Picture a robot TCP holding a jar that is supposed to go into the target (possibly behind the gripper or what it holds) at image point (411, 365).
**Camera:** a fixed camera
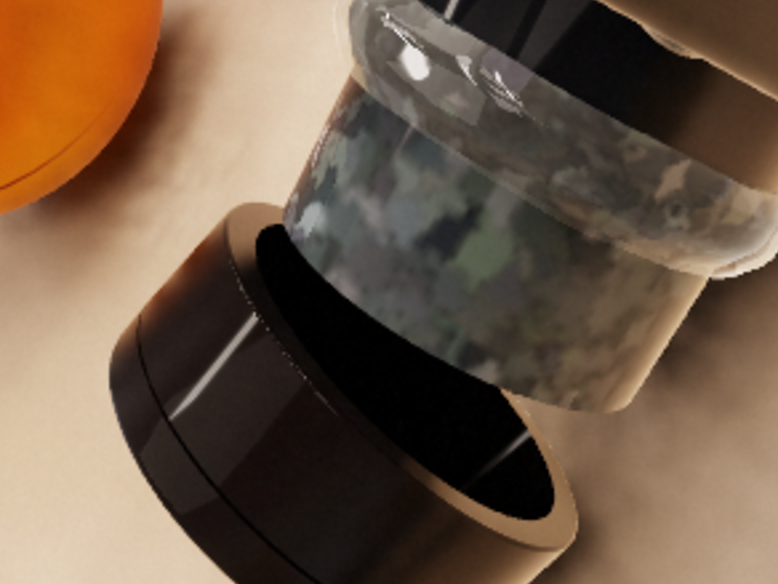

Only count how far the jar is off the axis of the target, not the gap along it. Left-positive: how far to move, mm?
-1.4 mm
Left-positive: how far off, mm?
1.4 mm
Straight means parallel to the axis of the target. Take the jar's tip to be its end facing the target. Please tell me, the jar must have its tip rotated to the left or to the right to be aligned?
To the left.
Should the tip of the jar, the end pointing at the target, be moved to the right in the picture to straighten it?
No
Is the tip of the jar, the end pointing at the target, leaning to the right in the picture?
Yes
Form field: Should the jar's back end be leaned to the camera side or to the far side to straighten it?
The back end should be leaned 4.5° to the far side.
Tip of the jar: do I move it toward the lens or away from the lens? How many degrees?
Toward the lens, 4.5°
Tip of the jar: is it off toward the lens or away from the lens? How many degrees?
Away from the lens, 4.5°
